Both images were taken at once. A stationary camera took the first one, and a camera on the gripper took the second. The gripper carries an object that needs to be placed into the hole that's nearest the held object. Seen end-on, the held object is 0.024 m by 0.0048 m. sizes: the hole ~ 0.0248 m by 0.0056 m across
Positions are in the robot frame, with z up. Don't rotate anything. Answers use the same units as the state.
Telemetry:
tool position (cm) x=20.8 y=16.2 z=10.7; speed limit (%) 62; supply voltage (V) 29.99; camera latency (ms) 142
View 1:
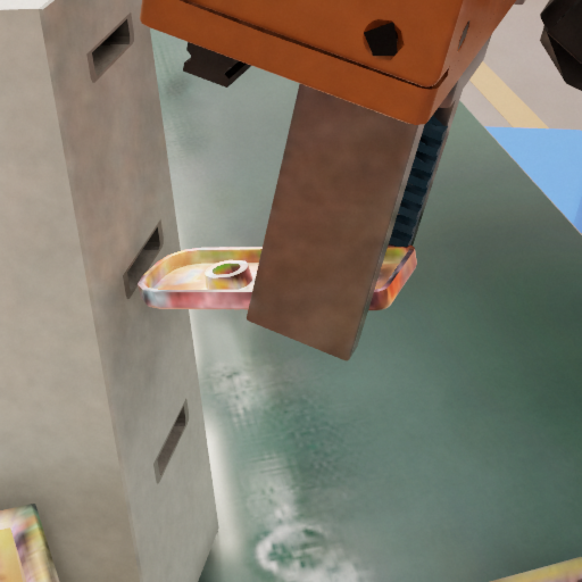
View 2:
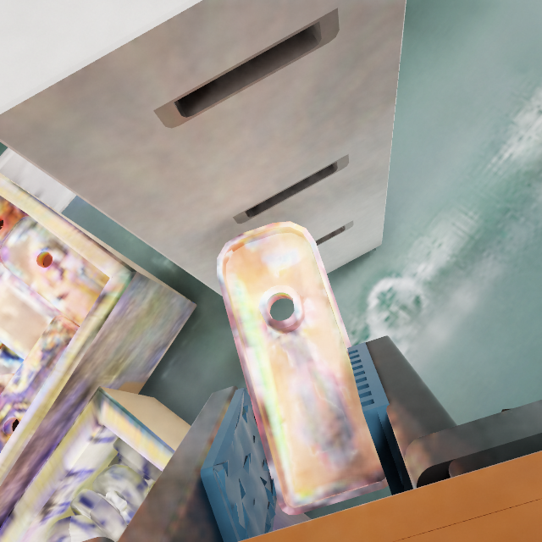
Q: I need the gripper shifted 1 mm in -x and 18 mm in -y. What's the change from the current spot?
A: x=-0.1 y=-1.8 z=0.0

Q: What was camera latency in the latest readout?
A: 142 ms
